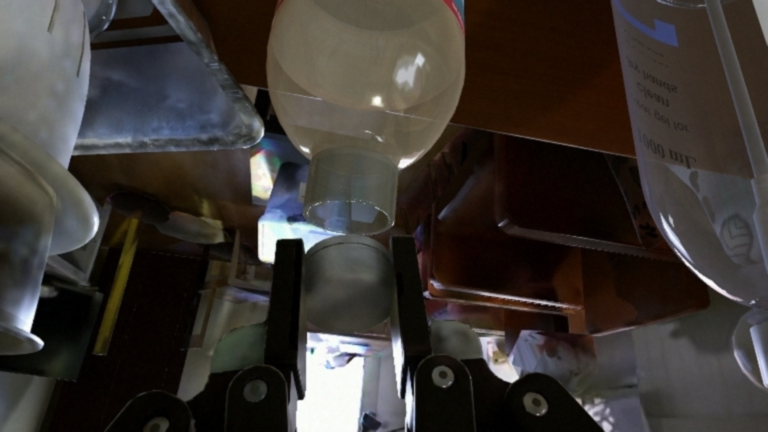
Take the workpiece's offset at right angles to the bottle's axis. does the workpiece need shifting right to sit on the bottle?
no
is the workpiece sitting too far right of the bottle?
yes
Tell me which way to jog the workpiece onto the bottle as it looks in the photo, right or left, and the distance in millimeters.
Left, 1.1 millimeters
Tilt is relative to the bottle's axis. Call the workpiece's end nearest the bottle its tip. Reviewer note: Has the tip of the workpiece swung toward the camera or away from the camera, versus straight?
The tip has swung 26° away from the camera.
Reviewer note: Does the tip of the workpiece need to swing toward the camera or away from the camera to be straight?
The tip needs to swing 26° toward the camera.
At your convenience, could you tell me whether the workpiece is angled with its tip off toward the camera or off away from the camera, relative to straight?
Away
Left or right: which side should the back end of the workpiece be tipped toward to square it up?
Left
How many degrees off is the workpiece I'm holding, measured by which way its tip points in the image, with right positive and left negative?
-7°
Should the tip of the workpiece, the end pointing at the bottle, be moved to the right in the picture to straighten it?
Yes
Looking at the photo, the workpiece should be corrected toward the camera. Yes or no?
Yes
